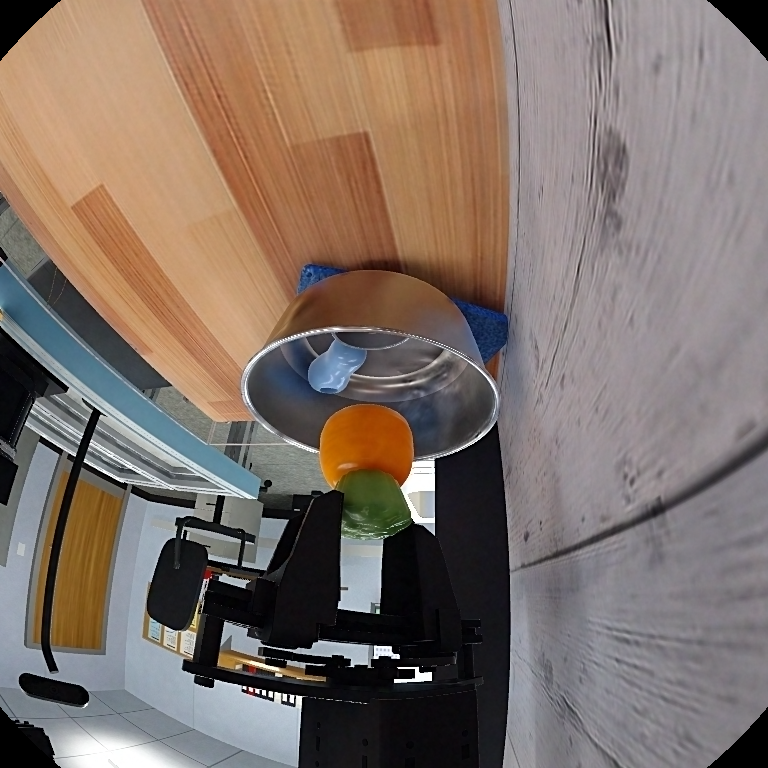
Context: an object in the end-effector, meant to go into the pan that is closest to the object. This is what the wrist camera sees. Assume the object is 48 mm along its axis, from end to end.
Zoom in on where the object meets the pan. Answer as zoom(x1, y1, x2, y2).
zoom(60, 120, 490, 550)
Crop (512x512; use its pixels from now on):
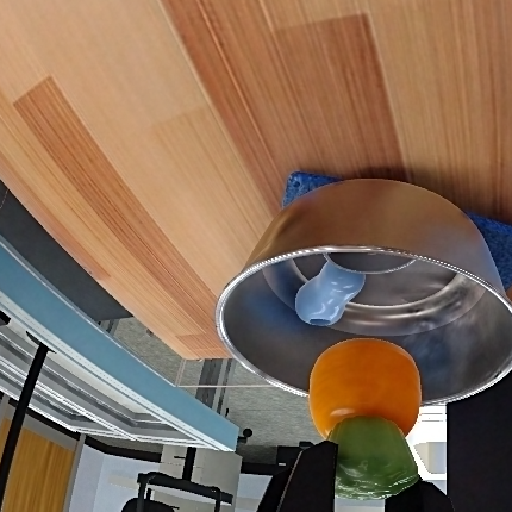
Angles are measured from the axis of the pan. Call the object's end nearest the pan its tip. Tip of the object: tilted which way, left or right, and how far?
3° to the left
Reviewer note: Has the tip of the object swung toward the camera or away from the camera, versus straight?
The tip has swung 14° away from the camera.
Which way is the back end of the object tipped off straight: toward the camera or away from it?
The back end is tipped toward the camera.
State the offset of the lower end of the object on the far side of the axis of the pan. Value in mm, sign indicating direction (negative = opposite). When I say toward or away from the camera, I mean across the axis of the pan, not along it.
+1
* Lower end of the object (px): (364, 368)
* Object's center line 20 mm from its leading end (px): (364, 414)
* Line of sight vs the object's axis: 51°
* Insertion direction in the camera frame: [0.04, -0.84, 0.55]
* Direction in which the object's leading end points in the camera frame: [-0.03, -0.68, 0.73]
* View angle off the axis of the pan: 62°
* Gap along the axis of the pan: 6 mm
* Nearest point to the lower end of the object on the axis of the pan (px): (366, 367)
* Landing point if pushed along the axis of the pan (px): (366, 353)
